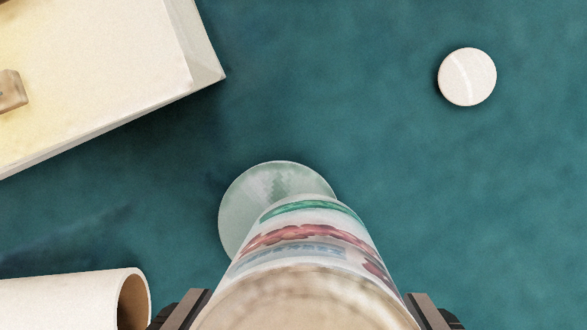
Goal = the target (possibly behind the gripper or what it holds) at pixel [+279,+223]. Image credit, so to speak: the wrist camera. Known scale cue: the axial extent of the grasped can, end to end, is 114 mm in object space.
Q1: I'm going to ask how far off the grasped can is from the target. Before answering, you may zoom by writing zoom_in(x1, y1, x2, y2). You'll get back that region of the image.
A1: zoom_in(130, 0, 460, 330)
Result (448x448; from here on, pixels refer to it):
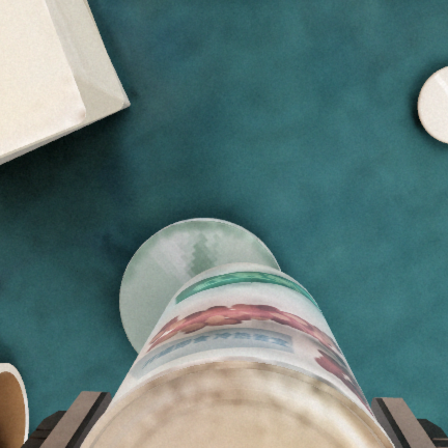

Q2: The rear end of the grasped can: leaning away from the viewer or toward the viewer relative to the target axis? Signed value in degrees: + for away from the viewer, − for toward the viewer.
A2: -1

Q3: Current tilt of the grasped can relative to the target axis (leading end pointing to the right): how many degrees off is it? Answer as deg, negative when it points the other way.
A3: 0

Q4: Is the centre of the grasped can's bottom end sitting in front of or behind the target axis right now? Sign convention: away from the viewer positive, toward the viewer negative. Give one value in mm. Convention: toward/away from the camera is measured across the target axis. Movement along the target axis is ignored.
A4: 12.0

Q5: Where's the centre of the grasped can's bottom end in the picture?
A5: (242, 347)

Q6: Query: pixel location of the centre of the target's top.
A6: (202, 303)

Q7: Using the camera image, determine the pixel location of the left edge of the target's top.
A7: (118, 292)

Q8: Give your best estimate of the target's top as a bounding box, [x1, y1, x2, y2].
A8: [118, 219, 287, 386]

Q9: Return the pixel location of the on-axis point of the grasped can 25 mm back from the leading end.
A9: (242, 370)

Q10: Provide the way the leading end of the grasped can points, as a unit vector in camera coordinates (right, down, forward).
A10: [0.04, -0.09, 1.00]

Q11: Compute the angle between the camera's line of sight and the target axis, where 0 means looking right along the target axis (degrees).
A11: 14°

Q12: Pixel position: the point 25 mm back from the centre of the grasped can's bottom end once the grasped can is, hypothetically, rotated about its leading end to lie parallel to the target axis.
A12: (242, 370)

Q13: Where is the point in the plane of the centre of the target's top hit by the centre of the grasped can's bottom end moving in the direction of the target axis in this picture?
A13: (242, 339)

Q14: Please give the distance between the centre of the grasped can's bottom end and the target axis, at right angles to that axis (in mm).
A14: 21.1 mm
